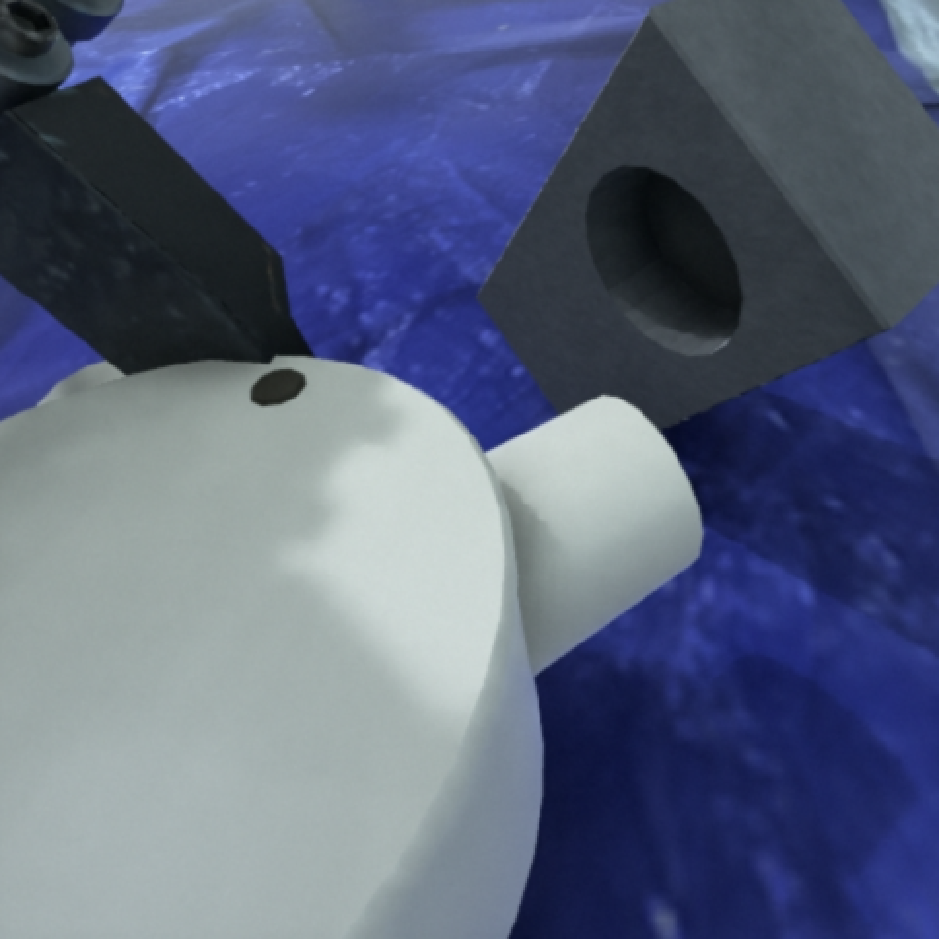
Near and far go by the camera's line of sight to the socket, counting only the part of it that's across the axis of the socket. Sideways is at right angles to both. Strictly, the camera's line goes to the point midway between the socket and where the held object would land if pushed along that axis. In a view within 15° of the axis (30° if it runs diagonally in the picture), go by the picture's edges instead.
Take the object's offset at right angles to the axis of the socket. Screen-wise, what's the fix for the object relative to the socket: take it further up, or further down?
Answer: Take it further up on the screen.
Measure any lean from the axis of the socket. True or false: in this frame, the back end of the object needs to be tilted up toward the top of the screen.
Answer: False
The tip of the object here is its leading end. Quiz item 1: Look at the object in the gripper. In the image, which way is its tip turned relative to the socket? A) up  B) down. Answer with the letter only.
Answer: B
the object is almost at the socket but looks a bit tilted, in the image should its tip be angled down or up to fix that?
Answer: its tip should be angled up.
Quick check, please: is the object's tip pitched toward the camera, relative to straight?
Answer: Yes
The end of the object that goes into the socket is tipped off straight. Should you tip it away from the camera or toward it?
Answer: away
